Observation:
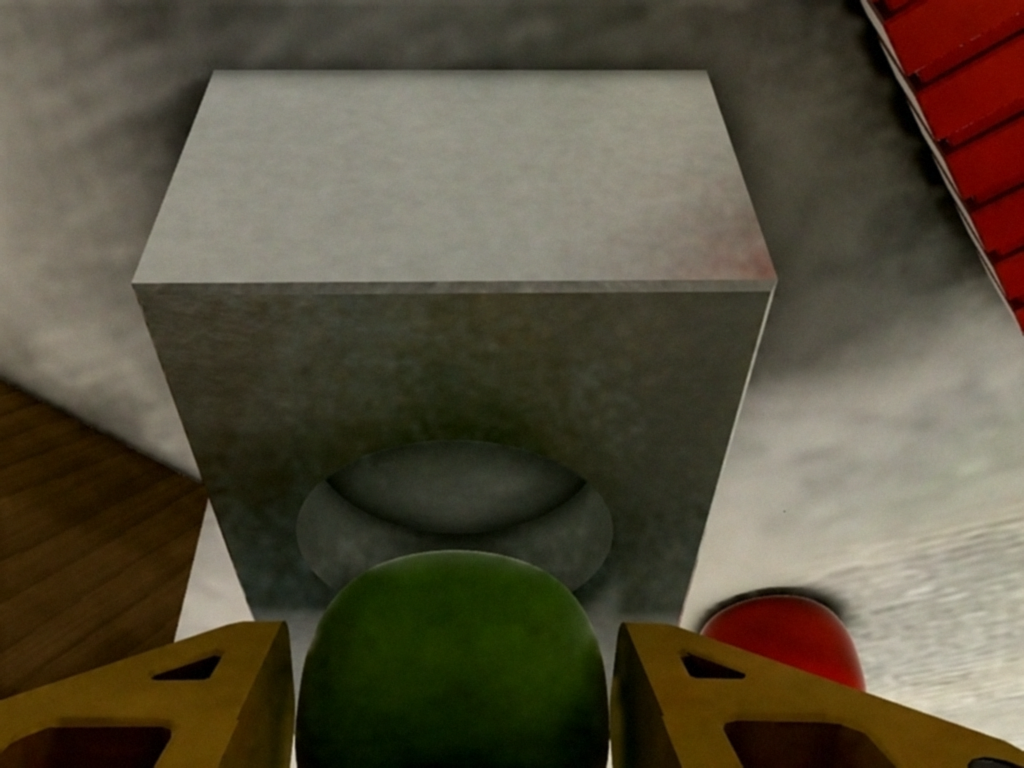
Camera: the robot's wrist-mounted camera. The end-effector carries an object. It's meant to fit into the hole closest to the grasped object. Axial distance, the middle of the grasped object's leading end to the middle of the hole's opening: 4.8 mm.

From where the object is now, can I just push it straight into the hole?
No. Shift the object 5.4 mm closer to the camera. Then slide it straight in.
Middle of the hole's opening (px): (455, 541)
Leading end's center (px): (456, 612)
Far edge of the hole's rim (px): (454, 621)
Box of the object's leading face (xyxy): [328, 543, 582, 669]
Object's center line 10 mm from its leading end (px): (454, 708)
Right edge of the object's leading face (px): (582, 613)
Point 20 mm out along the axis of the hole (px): (452, 738)
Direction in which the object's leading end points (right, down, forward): [-0.02, -0.74, 0.67]
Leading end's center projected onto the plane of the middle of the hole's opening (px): (457, 571)
